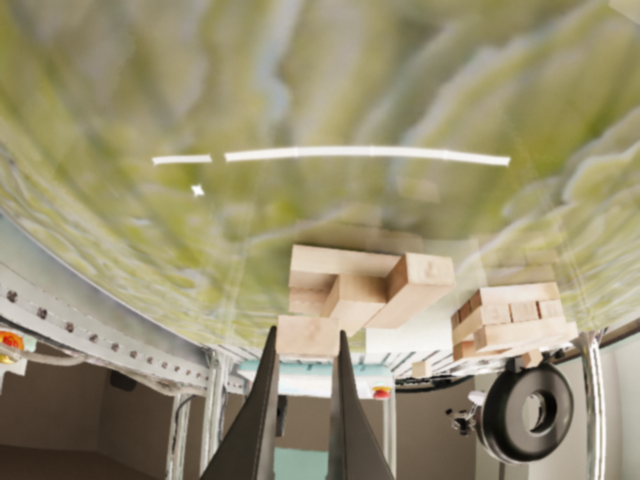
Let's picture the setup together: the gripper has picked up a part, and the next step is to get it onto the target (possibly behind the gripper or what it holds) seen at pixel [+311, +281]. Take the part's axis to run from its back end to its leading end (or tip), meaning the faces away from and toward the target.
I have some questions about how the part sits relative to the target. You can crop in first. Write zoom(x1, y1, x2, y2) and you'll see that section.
zoom(250, 230, 400, 380)
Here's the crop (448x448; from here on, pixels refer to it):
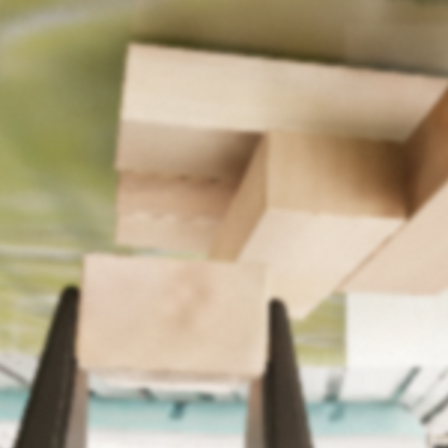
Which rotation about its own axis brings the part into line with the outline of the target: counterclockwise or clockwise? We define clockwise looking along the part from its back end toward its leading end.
Clockwise
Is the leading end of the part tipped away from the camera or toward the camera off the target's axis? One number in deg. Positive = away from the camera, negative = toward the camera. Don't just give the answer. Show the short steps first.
If it were straight, the part would be seen about 76° from end-on
It's seen about 82° from end-on
Its back end leans 82 - 76 = 6° away from the camera, so its leading end points toward the camera
Answer: -6
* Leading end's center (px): (174, 296)
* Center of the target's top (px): (184, 153)
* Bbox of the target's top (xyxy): [111, 116, 266, 184]
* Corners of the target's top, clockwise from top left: (118, 116), (266, 132), (240, 184), (111, 170)
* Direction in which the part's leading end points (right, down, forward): [0.05, -0.90, 0.42]
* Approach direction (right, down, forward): [0.05, -0.85, 0.52]
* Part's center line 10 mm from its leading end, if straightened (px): (170, 354)
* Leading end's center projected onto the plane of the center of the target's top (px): (184, 152)
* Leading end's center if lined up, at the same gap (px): (174, 297)
